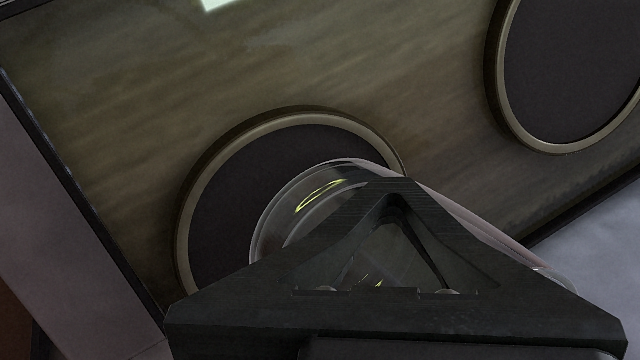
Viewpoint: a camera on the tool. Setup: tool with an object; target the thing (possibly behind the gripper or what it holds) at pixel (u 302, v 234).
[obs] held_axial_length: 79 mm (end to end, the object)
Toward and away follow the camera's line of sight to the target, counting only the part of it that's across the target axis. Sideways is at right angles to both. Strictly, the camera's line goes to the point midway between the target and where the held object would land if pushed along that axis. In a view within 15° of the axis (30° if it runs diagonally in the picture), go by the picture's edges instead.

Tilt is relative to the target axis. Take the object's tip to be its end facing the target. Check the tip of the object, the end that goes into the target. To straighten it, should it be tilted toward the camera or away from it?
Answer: Away from it
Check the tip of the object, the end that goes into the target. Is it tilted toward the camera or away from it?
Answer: Toward the camera
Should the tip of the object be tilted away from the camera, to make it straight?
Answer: Yes
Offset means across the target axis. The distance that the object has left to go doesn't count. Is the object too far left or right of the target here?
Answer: right
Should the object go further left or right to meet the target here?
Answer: left
